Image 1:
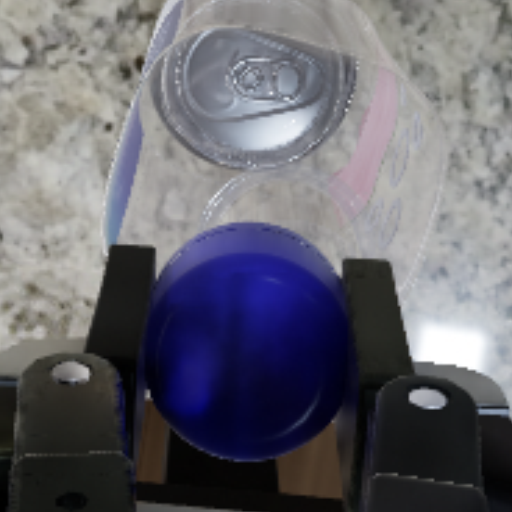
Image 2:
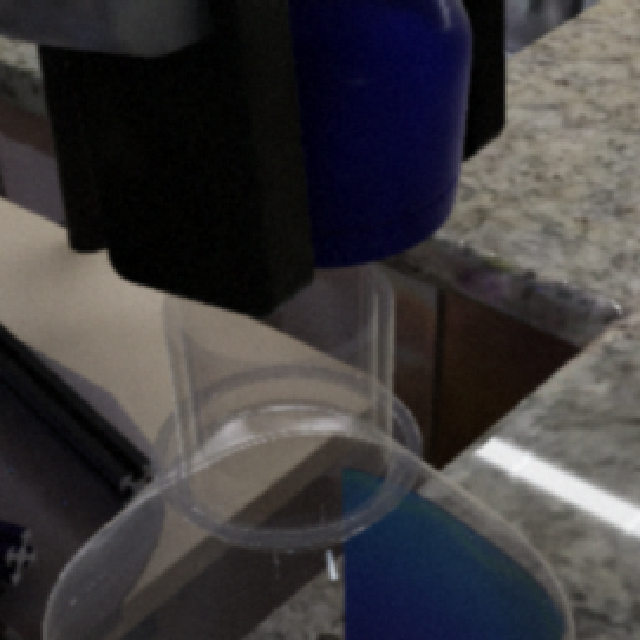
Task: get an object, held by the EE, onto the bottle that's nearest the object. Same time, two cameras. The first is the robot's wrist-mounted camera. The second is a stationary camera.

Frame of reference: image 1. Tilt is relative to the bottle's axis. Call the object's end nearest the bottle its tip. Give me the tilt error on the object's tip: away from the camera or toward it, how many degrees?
Away from the camera, 4°

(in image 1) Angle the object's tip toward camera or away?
toward

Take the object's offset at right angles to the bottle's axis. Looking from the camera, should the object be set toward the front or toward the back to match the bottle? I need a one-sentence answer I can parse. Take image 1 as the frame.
It should be set toward the back.

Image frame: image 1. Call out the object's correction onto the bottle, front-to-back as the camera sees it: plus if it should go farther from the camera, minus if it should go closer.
+0.7 mm

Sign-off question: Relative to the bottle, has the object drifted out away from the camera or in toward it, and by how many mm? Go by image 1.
In toward the camera, 0.7 mm

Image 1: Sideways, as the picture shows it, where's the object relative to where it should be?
Too far left

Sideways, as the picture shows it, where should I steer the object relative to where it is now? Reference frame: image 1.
Further right
